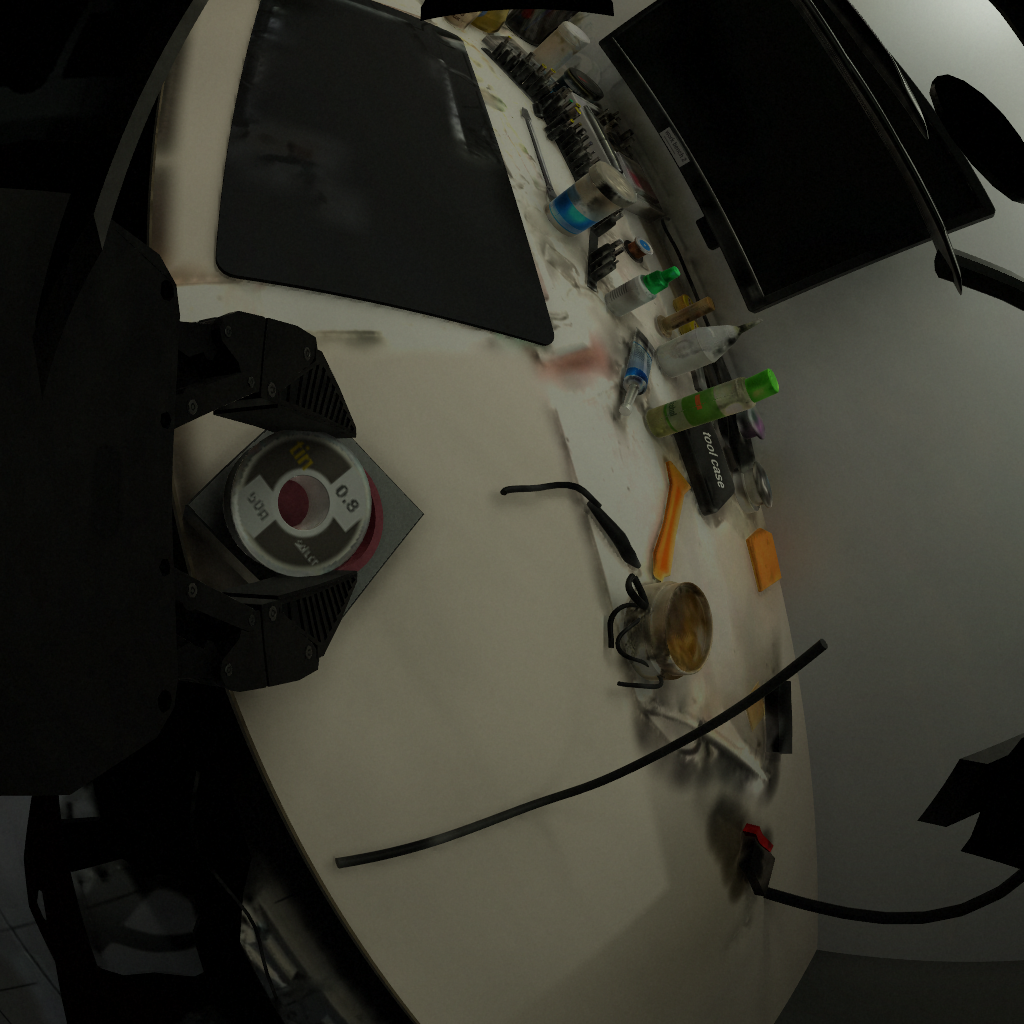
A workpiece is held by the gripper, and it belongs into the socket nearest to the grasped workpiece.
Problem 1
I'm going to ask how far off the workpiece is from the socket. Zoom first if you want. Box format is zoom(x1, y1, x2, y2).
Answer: zoom(130, 340, 480, 690)
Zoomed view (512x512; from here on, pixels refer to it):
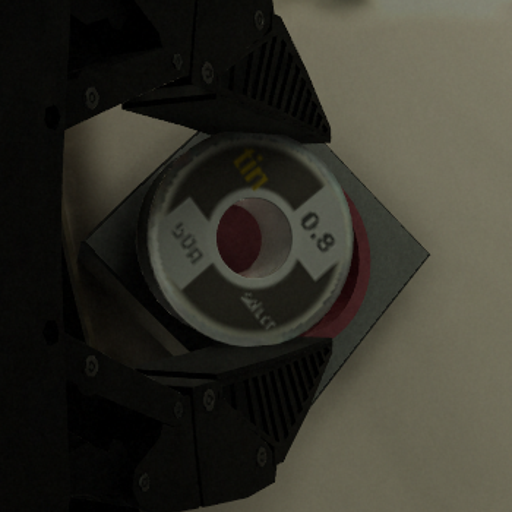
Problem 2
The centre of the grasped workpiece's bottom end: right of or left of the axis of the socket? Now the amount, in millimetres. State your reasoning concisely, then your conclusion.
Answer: Leading end at (228, 239), socket at (277, 250)
Gap along the axis ≈ 10.4 mm
Pushed straight in, it lands at (220, 247)
Its miss has a component of 57.2 px left
Scale that way ≈ 3.03 px/mm
Offset = 57.2 / 3.03 = 18.9 mm
Answer: left, 18.9 mm
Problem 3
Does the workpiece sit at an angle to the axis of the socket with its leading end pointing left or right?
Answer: left
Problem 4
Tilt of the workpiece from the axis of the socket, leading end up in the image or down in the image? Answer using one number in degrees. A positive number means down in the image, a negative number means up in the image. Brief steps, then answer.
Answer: Leading end at (228, 239)
30 mm back along its center line: (254, 240)
If it were straight, that would be at (255, 212)
The difference has a component of 26.6 px down in the image
At about 3.7 px/mm, that's 26.6 / 3.7 = 7.2 mm
Its tail end leans asin(7.2 / 30) = 14° that way, so its leading end points up in the image
Answer: -14
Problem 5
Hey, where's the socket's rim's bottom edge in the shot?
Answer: (269, 341)
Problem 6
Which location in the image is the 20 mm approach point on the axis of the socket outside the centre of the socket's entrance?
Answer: (297, 235)
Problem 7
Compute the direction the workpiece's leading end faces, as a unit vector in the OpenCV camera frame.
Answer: [-0.63, -0.02, 0.78]
